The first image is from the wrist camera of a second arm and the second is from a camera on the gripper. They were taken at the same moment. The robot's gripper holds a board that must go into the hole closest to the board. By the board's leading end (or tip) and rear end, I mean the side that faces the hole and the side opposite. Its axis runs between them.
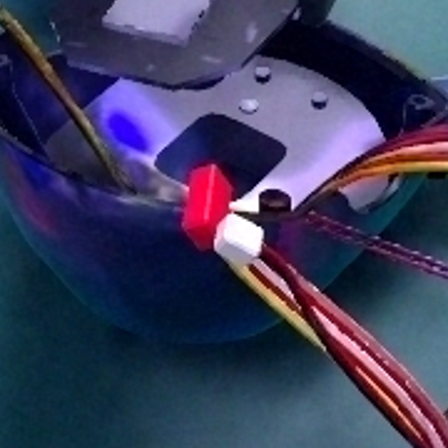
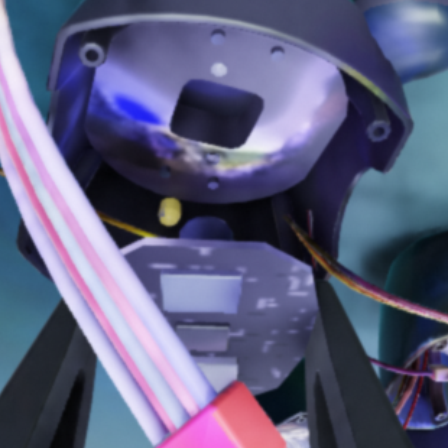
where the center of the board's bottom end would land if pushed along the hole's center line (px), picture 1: [200, 185]
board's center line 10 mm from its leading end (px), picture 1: [195, 29]
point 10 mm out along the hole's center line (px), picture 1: [219, 117]
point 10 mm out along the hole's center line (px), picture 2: [214, 144]
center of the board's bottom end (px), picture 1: [196, 73]
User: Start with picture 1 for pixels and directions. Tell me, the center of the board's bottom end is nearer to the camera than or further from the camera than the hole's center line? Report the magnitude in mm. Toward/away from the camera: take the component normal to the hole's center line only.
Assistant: 8 mm nearer
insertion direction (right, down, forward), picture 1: [0.01, 0.80, 0.60]
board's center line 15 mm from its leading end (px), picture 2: [204, 291]
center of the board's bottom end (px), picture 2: [206, 229]
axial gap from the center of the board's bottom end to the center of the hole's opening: 28 mm
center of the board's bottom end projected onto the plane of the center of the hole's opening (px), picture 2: [211, 140]
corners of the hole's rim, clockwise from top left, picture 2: [186, 74], [269, 96], [241, 152], [165, 133]
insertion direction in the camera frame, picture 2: [0.01, -0.67, 0.74]
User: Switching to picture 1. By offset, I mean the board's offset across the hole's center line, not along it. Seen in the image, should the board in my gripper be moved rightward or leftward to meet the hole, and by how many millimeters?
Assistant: Rightward, 4 mm
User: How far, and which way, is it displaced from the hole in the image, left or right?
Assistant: 4 mm left
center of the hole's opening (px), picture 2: [215, 116]
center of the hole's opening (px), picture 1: [220, 156]
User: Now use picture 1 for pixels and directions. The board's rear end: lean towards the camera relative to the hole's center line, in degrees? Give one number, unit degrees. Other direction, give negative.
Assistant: 1
